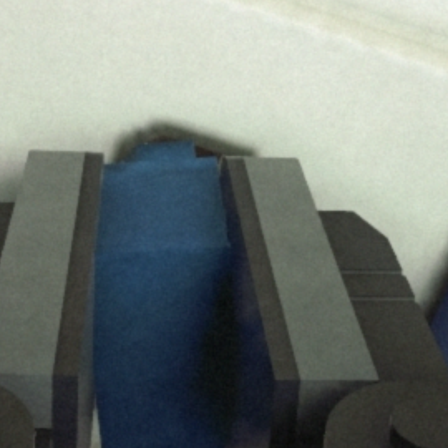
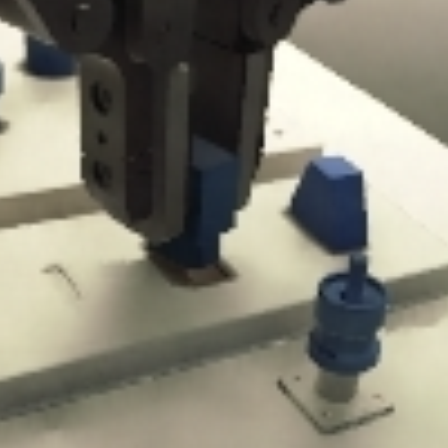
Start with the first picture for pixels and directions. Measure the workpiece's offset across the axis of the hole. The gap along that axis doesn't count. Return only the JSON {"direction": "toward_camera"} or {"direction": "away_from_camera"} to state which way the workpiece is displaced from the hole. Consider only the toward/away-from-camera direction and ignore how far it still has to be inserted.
{"direction": "toward_camera"}
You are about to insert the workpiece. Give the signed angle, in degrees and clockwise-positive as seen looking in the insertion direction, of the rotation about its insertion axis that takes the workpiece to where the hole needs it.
+22.0°
